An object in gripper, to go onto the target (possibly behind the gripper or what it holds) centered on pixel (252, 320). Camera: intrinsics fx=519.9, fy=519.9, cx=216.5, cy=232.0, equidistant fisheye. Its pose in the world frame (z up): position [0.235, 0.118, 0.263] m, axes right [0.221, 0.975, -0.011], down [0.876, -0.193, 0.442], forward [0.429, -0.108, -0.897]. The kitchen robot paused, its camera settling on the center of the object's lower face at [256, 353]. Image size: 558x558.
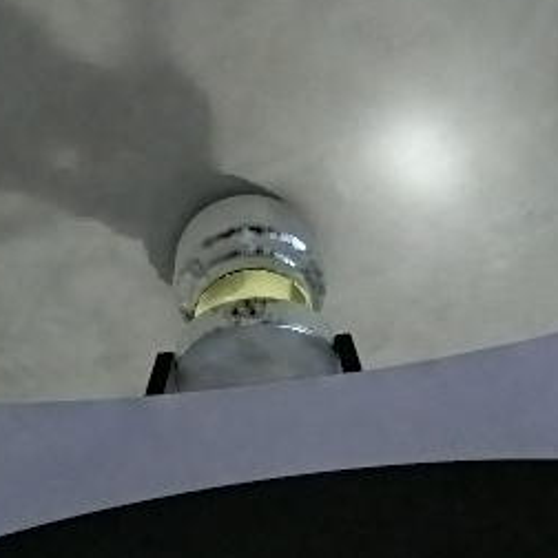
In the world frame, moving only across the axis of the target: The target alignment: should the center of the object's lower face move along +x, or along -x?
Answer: +x
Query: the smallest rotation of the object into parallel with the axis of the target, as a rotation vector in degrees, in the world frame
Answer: [-2, -11, 0]
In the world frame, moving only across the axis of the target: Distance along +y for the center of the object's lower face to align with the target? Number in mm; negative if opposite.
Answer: -2.1
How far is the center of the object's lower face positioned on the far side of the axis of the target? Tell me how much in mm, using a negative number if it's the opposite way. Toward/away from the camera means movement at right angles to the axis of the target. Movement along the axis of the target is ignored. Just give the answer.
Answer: -14.4
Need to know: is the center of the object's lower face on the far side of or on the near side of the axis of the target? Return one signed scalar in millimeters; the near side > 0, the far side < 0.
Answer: 14.4
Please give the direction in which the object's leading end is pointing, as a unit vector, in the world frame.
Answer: [-0.19, 0.04, -0.98]
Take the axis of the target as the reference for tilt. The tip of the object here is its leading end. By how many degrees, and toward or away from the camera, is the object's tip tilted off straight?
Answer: 11 degrees, toward the camera.
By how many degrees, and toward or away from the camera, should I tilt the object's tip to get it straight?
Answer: 11 degrees, away from the camera.
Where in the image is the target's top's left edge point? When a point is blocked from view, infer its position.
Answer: [192, 325]
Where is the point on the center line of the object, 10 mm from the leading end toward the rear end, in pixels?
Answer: [257, 373]
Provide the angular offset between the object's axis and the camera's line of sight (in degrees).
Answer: 51 degrees
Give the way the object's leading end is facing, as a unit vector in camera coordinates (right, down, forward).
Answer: [0.01, -0.61, 0.79]
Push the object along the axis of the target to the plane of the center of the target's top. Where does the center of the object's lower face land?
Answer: [251, 295]
